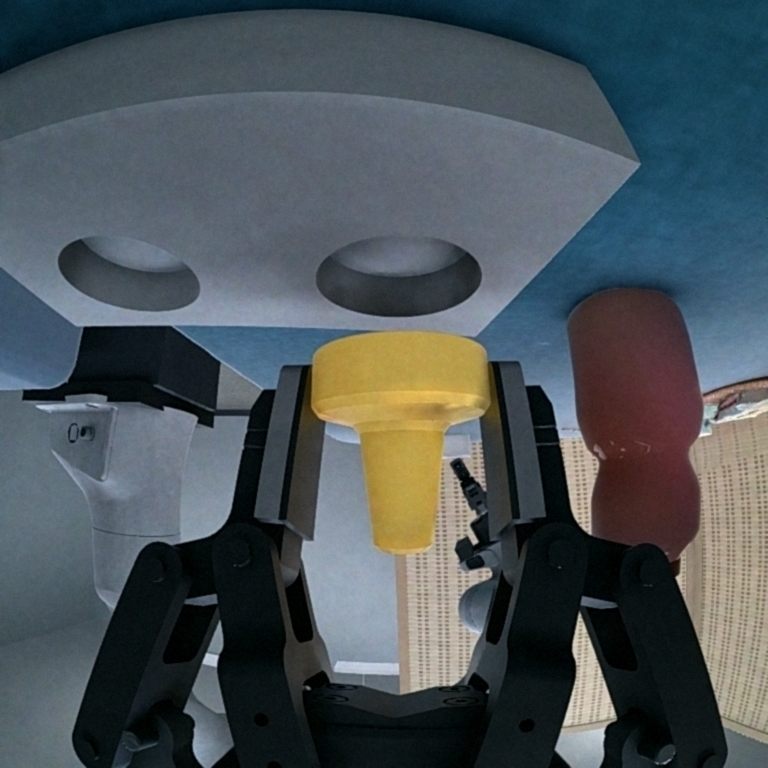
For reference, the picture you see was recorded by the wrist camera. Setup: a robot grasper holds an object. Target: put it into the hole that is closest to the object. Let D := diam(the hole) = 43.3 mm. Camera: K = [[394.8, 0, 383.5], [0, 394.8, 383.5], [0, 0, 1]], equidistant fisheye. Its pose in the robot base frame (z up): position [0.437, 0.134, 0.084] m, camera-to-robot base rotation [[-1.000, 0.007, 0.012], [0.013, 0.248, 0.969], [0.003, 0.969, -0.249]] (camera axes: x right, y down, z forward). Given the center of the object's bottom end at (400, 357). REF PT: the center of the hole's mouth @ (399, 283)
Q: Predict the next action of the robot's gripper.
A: Swing the object's rear end 3 degrees toward the camera, pivoting on its leading end. Then push it straight in.
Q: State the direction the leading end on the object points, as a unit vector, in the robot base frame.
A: [0.00, -0.06, -1.00]
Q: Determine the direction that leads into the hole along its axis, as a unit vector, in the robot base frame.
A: [0.00, 0.00, -1.00]
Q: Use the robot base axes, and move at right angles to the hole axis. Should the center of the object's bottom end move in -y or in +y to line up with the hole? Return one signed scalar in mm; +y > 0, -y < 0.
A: 0
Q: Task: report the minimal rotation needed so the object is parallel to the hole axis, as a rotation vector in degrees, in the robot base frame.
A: [3, 0, 0]
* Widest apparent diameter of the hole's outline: 166 px
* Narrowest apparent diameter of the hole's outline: 82 px
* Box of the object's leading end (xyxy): [313, 329, 486, 376]
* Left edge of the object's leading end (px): (314, 359)
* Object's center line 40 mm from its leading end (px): (402, 526)
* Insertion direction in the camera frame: [0.00, -0.97, 0.25]
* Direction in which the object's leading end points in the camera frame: [-0.01, -0.98, 0.19]
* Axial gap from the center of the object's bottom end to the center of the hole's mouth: 20 mm
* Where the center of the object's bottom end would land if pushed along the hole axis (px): (398, 283)
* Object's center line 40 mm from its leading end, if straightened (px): (401, 527)
